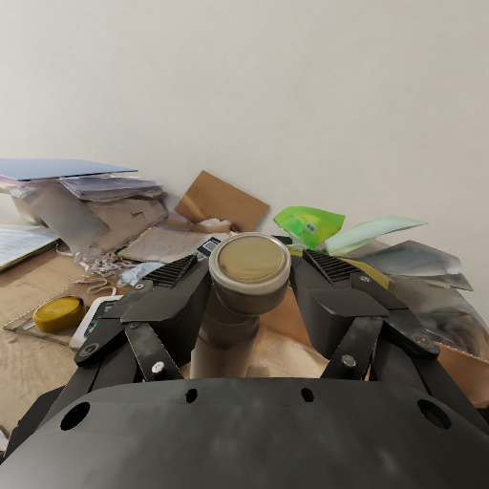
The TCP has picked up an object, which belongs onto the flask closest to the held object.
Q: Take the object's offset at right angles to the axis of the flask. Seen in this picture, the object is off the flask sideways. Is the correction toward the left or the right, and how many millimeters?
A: Toward the left, 15.6 mm

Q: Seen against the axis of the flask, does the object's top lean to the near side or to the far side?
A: near side

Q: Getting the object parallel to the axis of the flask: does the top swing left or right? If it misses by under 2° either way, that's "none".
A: right

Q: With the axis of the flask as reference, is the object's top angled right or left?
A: left

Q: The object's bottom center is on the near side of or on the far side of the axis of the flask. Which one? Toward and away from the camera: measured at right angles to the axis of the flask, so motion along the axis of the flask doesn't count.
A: far side

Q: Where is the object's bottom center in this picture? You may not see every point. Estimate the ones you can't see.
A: (251, 283)

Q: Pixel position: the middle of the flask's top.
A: (229, 301)

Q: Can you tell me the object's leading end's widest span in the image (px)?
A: 70 px

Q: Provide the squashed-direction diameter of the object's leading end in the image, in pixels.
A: 57 px

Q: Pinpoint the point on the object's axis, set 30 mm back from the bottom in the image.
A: (249, 259)

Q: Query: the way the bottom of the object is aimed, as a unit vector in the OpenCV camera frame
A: [0.07, 0.79, 0.62]

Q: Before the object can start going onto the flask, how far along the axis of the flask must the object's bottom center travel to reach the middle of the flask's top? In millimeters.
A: 14.7 mm

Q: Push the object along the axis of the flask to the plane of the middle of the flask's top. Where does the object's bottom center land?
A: (248, 296)
